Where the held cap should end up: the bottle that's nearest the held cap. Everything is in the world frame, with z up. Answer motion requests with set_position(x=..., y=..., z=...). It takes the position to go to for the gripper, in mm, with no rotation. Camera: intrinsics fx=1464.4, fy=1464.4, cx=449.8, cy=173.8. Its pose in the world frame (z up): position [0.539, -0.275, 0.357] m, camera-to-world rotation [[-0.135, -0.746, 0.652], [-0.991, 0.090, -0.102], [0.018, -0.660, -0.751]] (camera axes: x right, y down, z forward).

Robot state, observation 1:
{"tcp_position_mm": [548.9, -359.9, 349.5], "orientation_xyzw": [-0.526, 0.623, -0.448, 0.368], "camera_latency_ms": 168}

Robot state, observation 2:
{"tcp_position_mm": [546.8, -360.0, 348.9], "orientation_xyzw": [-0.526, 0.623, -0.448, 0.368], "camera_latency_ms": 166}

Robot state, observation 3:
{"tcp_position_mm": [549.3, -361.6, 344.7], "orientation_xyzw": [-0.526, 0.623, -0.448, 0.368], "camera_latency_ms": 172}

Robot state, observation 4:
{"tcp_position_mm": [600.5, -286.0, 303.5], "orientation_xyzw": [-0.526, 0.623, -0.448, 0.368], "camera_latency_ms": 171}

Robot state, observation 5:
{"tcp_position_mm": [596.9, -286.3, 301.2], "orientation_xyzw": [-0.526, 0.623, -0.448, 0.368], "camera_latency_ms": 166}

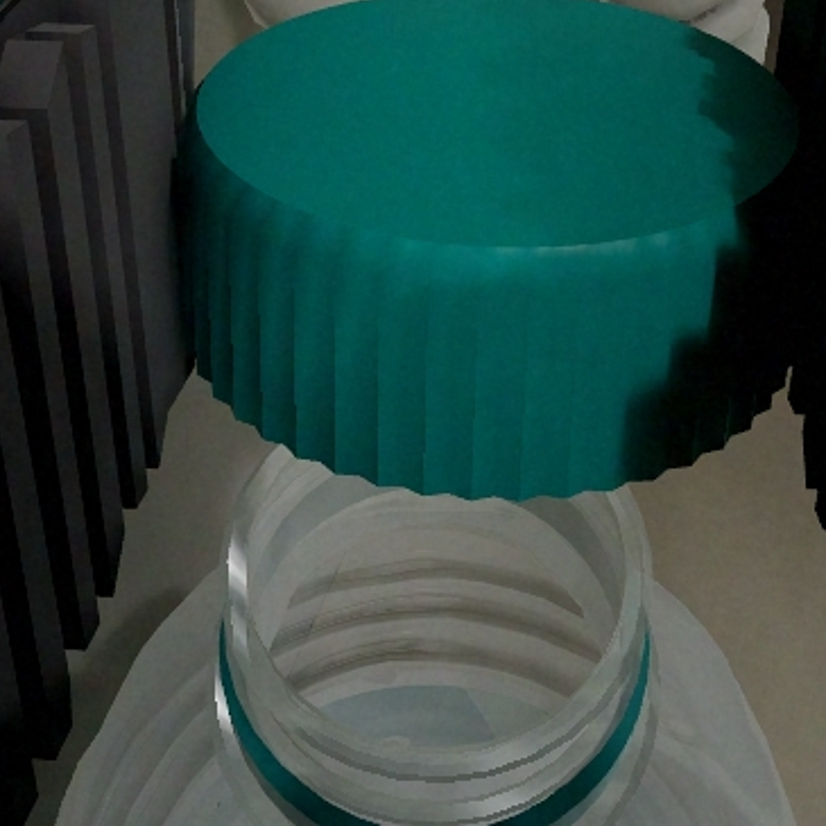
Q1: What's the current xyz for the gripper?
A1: [596.9, -286.3, 301.2]
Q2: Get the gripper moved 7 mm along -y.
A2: set_position(x=596.9, y=-293.3, z=301.2)
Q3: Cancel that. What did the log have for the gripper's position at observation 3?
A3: [549.3, -361.6, 344.7]
